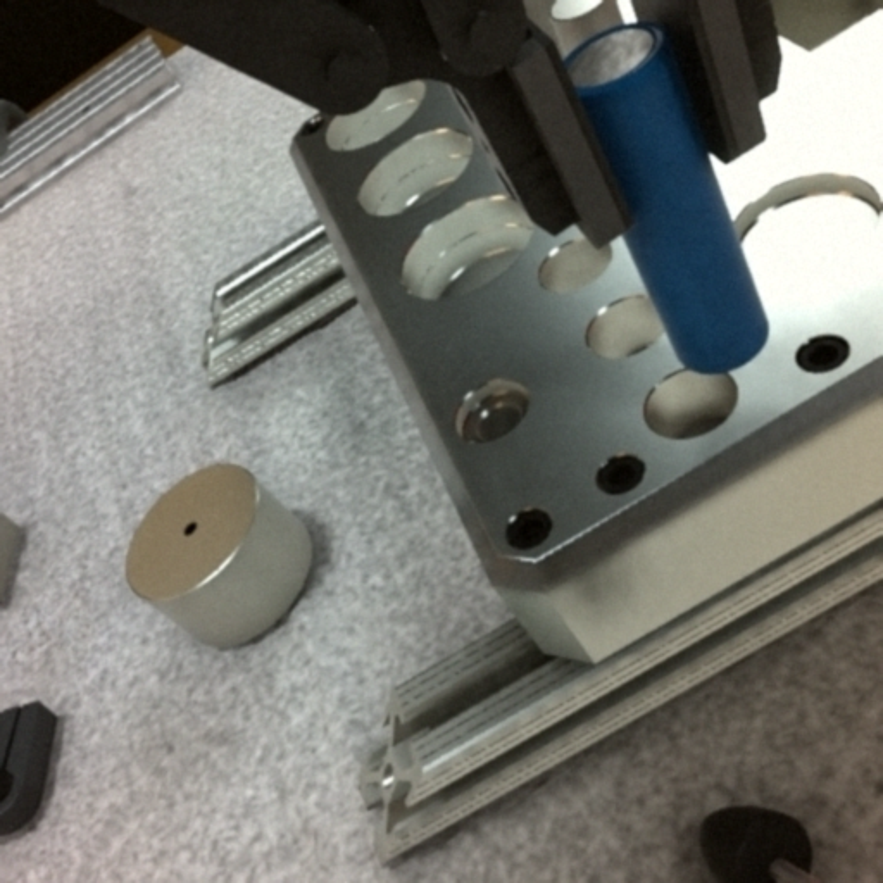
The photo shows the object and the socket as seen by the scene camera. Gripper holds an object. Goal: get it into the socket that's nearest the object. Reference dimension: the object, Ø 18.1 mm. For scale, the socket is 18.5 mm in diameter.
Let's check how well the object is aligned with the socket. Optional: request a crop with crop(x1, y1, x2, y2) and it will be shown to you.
crop(383, 60, 883, 560)
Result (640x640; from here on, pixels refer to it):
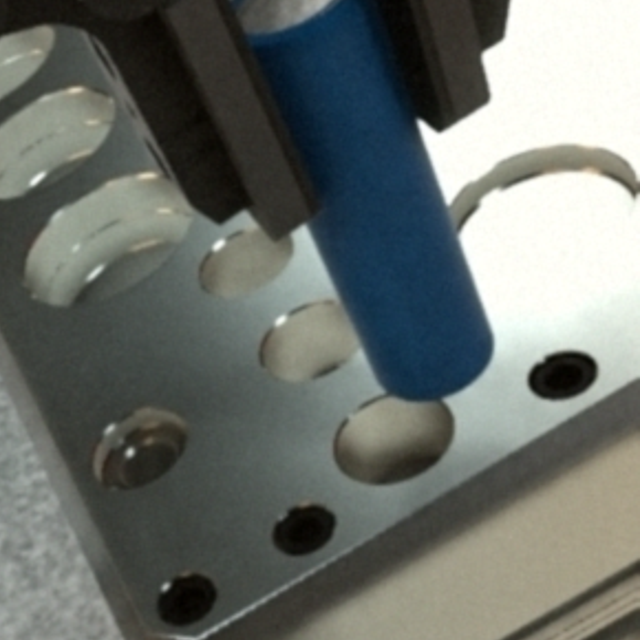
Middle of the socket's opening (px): [392, 437]
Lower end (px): [434, 359]
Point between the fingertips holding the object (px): [331, 101]
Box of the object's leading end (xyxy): [375, 314, 496, 404]
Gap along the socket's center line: 12 mm
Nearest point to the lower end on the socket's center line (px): [371, 388]
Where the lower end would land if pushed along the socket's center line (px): [453, 409]
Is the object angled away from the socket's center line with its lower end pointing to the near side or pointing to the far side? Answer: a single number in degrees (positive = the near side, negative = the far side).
0
